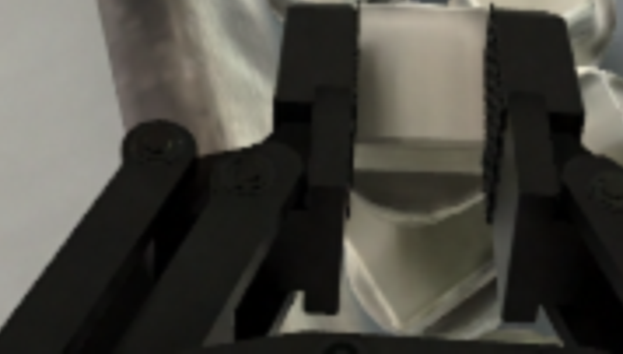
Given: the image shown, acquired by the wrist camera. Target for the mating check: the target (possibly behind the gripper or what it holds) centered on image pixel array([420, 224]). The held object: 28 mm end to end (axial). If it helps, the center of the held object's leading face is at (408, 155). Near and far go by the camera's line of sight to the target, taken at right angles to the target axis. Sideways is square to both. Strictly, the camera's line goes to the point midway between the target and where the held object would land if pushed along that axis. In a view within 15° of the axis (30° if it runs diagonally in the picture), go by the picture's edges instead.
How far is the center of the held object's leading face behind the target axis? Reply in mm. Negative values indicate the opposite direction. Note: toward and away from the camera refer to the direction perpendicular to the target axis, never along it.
+3.4
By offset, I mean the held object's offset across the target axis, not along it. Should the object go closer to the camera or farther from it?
Closer
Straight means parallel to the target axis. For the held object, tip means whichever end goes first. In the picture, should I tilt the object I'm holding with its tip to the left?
No
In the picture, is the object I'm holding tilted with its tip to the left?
Yes
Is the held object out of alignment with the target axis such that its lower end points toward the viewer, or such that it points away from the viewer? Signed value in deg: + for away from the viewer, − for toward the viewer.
+7
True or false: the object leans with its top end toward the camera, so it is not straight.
True
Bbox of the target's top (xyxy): [320, 123, 525, 334]
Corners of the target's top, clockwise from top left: (320, 208), (440, 123), (525, 242), (399, 334)
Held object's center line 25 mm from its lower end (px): (418, 82)
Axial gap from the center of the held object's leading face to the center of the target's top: 15.1 mm
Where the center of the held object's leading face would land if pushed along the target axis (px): (427, 194)
